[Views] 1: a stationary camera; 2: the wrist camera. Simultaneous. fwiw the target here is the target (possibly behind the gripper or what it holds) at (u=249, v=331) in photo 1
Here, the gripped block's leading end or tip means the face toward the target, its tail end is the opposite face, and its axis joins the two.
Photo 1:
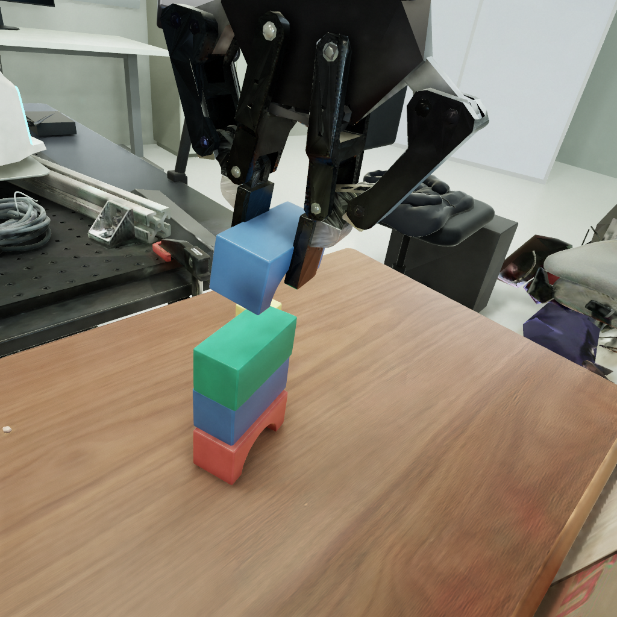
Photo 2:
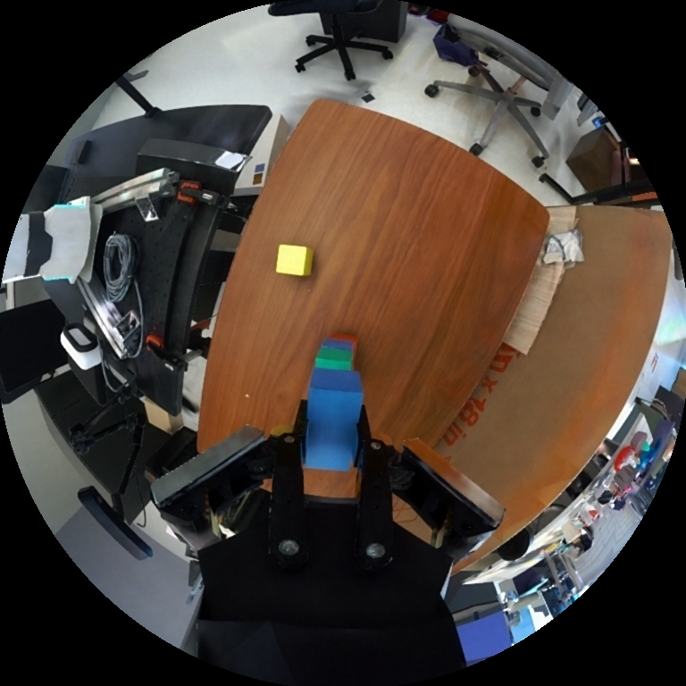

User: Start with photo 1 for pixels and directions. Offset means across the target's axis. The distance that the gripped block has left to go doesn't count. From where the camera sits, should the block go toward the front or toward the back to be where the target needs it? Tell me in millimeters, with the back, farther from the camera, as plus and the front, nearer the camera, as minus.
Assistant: -3.1 mm
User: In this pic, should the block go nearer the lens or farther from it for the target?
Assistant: Nearer
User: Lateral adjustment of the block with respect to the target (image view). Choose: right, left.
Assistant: Left
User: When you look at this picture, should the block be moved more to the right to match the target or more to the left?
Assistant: left
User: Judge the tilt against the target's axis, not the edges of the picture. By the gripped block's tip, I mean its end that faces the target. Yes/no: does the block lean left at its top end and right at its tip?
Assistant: no
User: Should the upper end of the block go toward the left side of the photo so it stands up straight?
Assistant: Yes
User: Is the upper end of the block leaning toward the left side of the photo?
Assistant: No
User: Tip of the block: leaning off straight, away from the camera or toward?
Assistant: Away
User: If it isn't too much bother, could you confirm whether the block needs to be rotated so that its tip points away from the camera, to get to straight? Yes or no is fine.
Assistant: No
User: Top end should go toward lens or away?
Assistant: away
